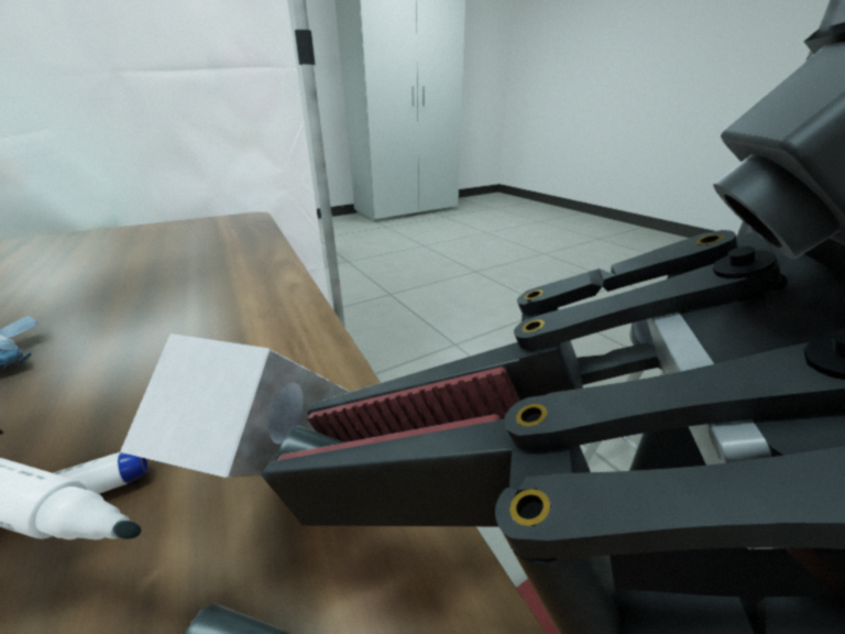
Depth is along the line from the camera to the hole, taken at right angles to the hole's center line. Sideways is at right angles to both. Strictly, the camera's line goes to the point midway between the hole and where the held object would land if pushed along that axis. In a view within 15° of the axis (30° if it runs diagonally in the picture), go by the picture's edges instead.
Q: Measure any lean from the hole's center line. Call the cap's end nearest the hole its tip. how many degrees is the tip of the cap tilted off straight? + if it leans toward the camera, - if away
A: +7.2°
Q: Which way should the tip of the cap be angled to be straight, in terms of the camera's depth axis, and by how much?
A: Away from the camera, 7.2°
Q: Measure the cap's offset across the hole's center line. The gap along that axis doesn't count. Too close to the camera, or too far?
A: Too close.
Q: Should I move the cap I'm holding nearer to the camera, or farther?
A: I should move it farther.
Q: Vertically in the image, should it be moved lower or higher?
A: Higher
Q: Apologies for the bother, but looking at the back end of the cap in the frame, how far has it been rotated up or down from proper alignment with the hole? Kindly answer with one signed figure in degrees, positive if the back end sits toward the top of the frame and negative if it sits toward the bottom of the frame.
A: -6.2°
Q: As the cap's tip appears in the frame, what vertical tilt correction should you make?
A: Tip tilted down
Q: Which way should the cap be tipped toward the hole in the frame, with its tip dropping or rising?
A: dropping
